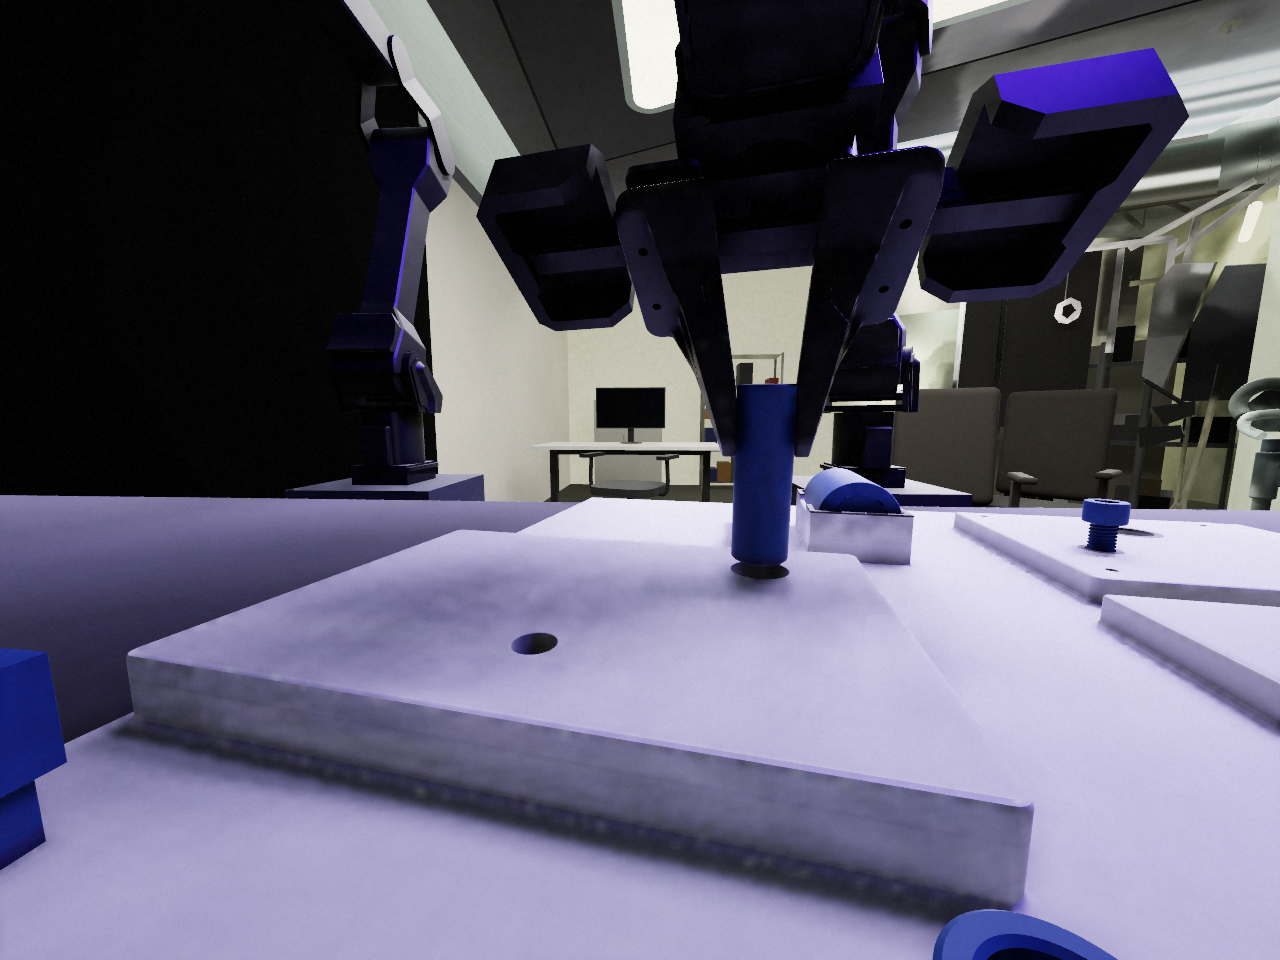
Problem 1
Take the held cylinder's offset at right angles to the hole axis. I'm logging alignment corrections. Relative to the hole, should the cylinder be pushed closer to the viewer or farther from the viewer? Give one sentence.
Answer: It should be pushed farther from the viewer.
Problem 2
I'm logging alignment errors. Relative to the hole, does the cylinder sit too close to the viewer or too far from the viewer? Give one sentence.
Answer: It sits too close to the viewer.
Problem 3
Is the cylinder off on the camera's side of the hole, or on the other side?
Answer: the camera's side
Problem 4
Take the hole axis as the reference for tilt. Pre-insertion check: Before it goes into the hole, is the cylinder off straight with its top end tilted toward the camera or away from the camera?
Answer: Its top end is tilted 5° toward the camera.
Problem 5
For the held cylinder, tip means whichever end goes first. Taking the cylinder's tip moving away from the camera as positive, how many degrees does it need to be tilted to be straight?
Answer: -5°
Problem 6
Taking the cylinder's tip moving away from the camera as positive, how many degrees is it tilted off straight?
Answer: 5°
